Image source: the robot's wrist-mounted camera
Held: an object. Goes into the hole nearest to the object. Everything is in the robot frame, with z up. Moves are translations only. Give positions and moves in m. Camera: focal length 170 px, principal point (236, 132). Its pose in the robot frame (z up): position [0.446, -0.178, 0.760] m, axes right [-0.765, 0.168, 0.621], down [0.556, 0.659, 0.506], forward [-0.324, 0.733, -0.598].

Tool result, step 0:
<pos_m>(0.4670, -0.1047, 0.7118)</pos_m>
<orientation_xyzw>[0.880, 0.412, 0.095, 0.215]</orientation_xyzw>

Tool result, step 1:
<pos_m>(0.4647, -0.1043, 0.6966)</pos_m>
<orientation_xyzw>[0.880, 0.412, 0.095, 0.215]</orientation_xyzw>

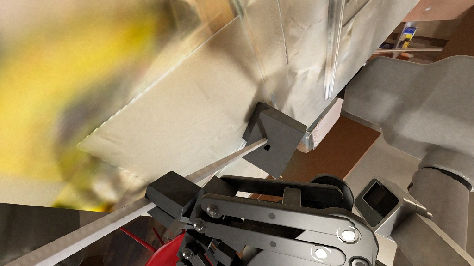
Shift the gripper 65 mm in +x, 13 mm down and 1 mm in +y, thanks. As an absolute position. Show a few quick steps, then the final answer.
Now at (0.4647, -0.1043, 0.6966)
Move by (0.0650, 0.0010, -0.0130)
x: 0.4647 + 0.0650 = 0.5297
y: -0.1043 + 0.0010 = -0.1033
z: 0.6966 - 0.0130 = 0.6836
Answer: (0.5297, -0.1033, 0.6836)
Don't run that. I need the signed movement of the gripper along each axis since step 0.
(-0.0023, 0.0004, -0.0152)
